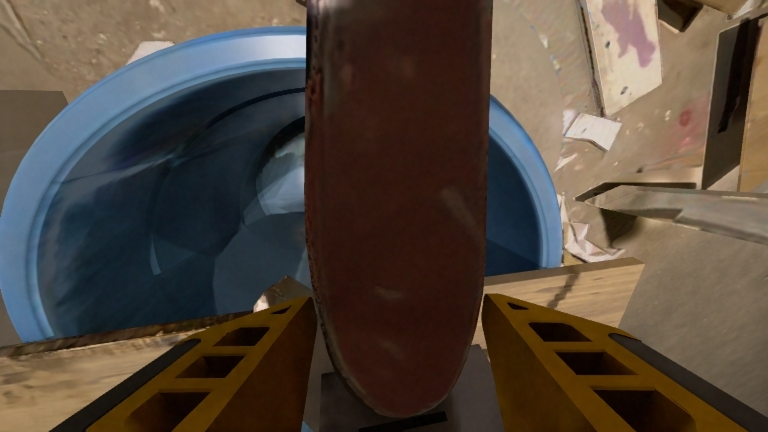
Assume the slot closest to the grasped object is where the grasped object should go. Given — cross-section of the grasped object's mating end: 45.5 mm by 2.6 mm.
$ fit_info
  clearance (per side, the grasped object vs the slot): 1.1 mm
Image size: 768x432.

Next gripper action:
Tilt the grasped object's tail end 4.0° away from the viewer, pivoting on its leading end. Roll it 11.8° anticlockwise, as seen from its tail end. Shift the grasped object 3.3 mm to the right and 1.9 mm away from the viewer. Then guide it straight in.
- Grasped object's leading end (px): (397, 414)
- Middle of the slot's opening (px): (403, 424)
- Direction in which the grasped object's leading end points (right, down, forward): [0.02, 0.88, 0.48]
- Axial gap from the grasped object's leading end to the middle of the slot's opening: 12.2 mm
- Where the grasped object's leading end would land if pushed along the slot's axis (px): (397, 428)
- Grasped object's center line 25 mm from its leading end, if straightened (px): (397, 382)
